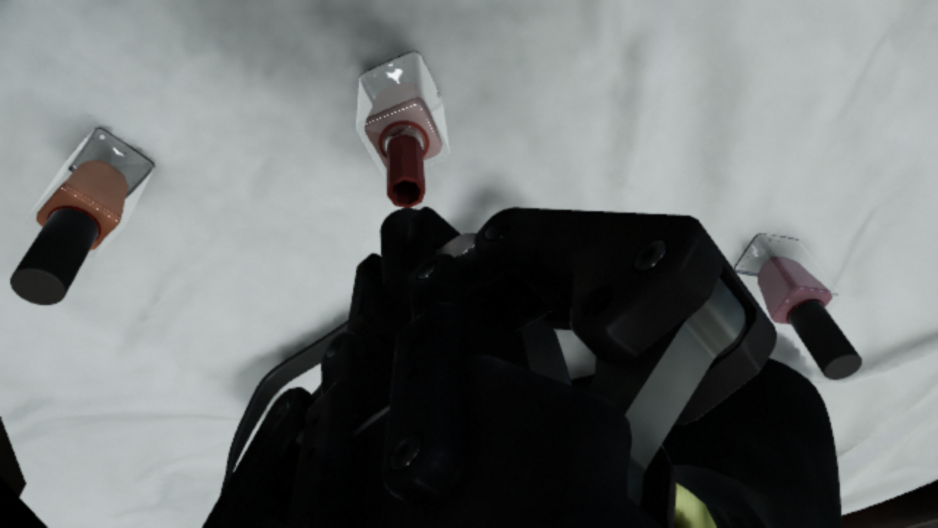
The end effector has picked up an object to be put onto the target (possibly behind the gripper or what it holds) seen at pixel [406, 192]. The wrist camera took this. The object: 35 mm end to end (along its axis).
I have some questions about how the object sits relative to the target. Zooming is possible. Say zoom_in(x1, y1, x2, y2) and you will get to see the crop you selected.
zoom_in(320, 140, 470, 290)
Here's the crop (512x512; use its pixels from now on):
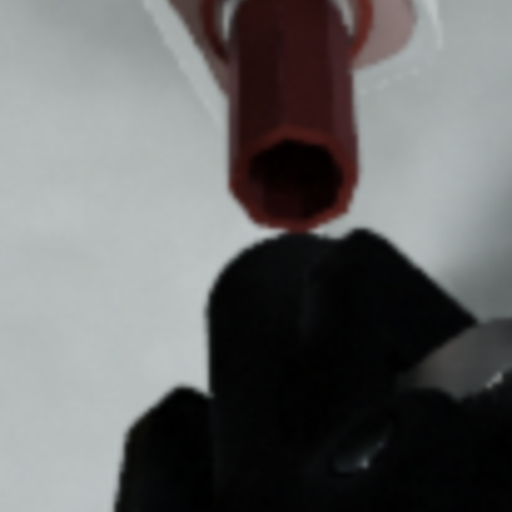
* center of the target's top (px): [294, 180]
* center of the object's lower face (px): [298, 313]
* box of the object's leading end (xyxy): [205, 231, 389, 392]
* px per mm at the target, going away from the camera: 8.7
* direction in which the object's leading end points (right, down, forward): [-0.14, -0.52, 0.84]
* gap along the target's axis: 17.6 mm
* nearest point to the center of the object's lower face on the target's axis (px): [299, 289]
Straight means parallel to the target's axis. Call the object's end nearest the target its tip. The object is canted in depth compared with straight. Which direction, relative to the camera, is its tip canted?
Away from the camera
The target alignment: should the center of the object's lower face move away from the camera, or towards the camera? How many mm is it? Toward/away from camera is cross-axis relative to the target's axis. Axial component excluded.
2.7 mm towards
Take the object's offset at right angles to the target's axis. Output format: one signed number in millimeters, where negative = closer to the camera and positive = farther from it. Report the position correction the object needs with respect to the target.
-2.7
